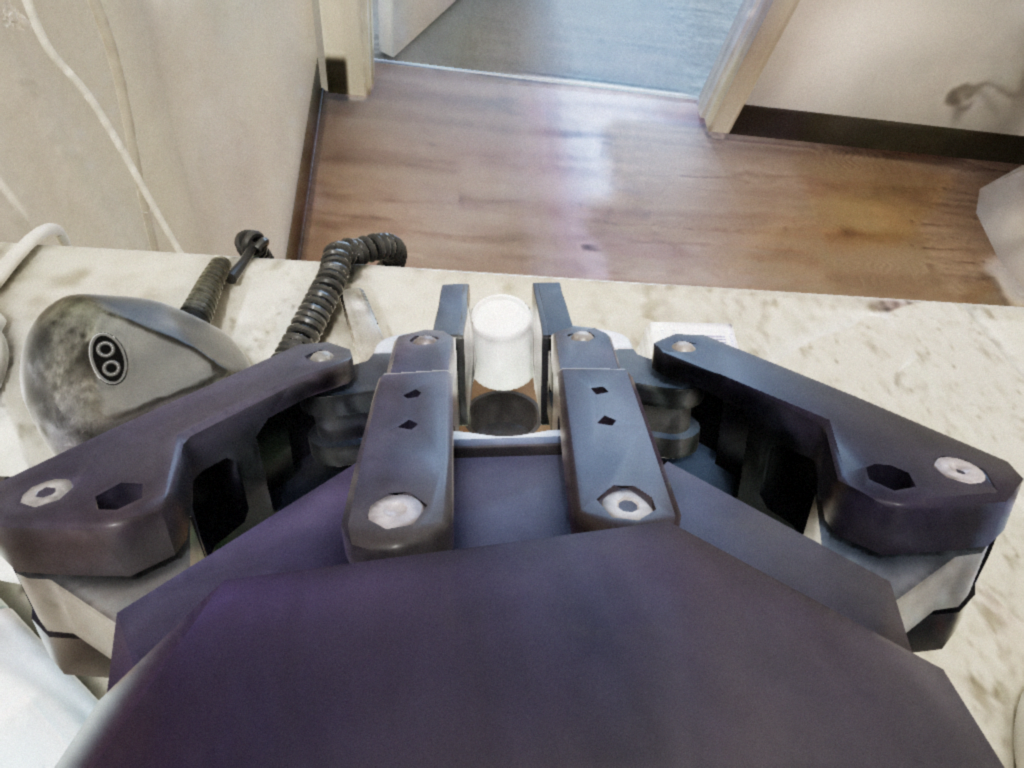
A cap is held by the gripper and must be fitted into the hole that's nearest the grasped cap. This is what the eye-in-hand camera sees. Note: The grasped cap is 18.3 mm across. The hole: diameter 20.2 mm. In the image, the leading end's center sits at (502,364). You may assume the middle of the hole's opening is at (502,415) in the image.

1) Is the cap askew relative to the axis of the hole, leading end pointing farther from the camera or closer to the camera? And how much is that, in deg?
15° farther
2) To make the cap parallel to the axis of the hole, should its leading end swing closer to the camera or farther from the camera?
Closer
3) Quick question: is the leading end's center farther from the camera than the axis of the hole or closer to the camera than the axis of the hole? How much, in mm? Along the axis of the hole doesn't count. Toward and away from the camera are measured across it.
0.2 mm farther
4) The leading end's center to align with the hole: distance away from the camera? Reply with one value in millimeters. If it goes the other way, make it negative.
-0.2
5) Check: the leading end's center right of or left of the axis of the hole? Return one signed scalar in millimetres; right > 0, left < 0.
0.3
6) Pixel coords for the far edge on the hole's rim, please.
(502,392)
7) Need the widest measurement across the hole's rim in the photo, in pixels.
71
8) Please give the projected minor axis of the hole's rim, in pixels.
47
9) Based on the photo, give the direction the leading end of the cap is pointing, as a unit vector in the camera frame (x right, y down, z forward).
[0.01, 0.58, 0.81]
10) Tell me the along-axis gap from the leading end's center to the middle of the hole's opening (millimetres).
18.1
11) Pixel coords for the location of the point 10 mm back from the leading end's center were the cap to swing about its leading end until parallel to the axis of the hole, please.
(502,333)
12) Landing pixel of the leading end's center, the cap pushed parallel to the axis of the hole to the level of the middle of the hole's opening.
(503,415)
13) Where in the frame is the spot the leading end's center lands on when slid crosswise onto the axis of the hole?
(501,364)
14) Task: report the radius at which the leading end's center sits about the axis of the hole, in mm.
0.4
